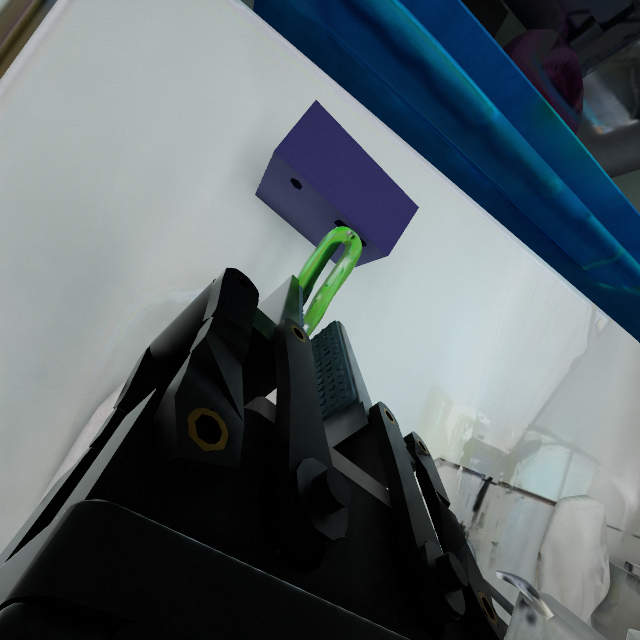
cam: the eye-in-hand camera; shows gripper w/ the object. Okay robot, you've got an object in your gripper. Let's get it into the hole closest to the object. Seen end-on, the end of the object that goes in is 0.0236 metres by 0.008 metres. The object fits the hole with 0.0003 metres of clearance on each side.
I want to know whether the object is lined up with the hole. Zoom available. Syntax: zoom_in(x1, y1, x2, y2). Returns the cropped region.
zoom_in(270, 170, 420, 320)
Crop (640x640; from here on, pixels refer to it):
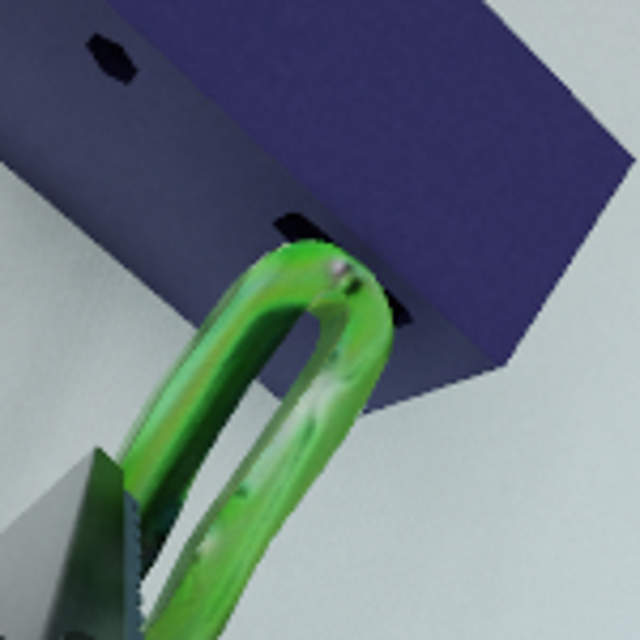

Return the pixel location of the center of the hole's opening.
(344, 271)

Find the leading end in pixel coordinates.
(347, 268)

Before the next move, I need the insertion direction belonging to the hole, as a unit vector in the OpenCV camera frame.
[0.54, -0.81, 0.22]

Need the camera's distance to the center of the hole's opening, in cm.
19.6 cm

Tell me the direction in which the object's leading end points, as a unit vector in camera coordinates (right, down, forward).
[0.51, -0.82, 0.27]

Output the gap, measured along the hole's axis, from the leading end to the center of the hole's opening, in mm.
6 mm

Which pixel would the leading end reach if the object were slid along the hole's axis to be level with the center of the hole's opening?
(371, 233)

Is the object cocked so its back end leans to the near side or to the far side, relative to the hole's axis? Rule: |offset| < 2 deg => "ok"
near side

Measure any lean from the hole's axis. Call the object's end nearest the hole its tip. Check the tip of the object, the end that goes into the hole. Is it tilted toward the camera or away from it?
Away from it

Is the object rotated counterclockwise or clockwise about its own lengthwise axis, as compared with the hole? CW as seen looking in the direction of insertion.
counterclockwise

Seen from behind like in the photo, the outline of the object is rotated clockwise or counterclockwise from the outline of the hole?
counterclockwise

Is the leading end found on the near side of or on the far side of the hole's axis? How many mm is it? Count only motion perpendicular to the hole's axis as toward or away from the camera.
near side, 13 mm

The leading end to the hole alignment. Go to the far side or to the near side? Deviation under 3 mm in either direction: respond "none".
far side

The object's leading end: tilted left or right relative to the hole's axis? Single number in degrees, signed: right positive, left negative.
-1.0
